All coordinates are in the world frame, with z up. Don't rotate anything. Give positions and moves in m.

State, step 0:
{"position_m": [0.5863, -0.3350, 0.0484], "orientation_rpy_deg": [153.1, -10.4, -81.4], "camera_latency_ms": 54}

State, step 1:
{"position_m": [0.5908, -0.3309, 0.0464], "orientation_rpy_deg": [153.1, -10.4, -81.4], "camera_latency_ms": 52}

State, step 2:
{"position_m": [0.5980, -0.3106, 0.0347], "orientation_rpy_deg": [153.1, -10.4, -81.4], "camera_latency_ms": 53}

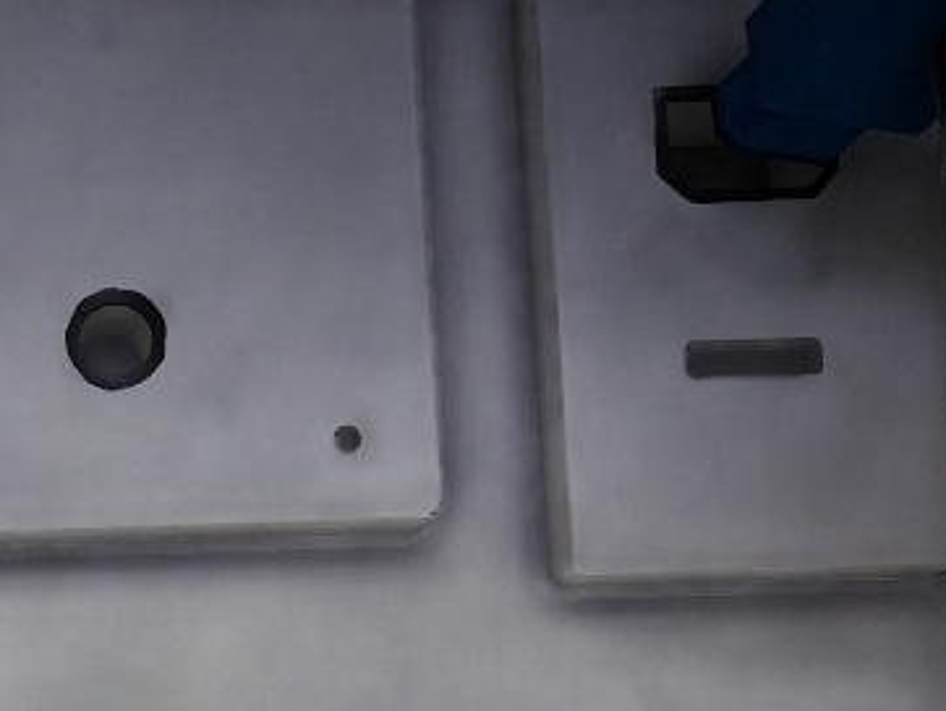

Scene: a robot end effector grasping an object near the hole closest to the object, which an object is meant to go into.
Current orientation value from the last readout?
[153.1, -10.4, -81.4]

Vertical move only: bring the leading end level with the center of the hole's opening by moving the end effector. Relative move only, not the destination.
[0.0000, 0.0000, -0.0046]

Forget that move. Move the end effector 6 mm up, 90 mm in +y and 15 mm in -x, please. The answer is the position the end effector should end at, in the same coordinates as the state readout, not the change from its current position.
[0.5830, -0.2206, 0.0407]
